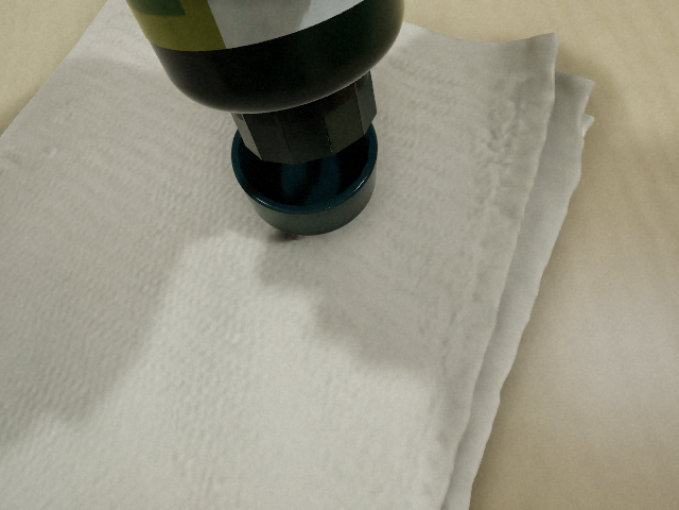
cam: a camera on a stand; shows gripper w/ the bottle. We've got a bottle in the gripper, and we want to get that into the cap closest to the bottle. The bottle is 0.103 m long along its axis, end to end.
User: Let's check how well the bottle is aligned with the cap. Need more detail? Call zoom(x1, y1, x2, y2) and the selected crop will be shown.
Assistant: zoom(80, 0, 440, 360)
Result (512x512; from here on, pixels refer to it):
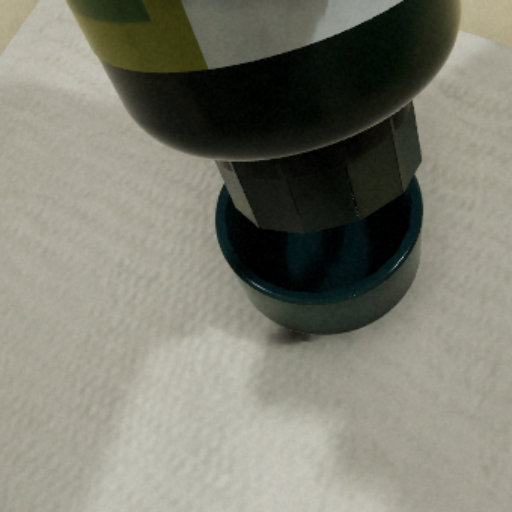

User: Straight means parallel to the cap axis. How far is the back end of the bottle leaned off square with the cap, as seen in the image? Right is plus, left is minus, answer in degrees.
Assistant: -4.2°

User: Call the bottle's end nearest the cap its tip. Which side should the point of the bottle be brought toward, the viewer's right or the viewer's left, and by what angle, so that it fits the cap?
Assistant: The viewer's left, 4.2°

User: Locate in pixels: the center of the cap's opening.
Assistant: [317, 207]

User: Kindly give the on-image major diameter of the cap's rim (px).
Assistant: 188 px

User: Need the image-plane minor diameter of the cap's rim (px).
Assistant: 160 px

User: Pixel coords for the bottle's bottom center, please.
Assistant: [325, 169]

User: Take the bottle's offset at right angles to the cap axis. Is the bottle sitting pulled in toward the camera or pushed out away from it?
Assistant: Pushed out away from the camera, 1 mm.

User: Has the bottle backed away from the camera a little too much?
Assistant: Yes

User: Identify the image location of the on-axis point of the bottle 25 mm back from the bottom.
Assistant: [280, 16]

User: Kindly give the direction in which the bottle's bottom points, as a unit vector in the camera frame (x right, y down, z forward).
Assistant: [0.20, 0.62, 0.76]

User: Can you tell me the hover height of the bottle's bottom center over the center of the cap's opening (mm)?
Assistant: 9 mm

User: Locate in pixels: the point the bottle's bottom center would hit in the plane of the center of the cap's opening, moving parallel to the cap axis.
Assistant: [331, 199]

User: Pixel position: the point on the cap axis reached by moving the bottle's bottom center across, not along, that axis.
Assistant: [310, 178]

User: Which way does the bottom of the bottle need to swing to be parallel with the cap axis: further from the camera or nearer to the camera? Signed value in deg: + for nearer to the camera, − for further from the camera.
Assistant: -21.4

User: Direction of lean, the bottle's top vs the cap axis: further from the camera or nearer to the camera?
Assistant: Further

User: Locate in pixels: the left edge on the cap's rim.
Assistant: [225, 228]

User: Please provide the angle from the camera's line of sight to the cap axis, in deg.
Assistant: 34.1°

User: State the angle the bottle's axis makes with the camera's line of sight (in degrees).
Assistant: 58.5°
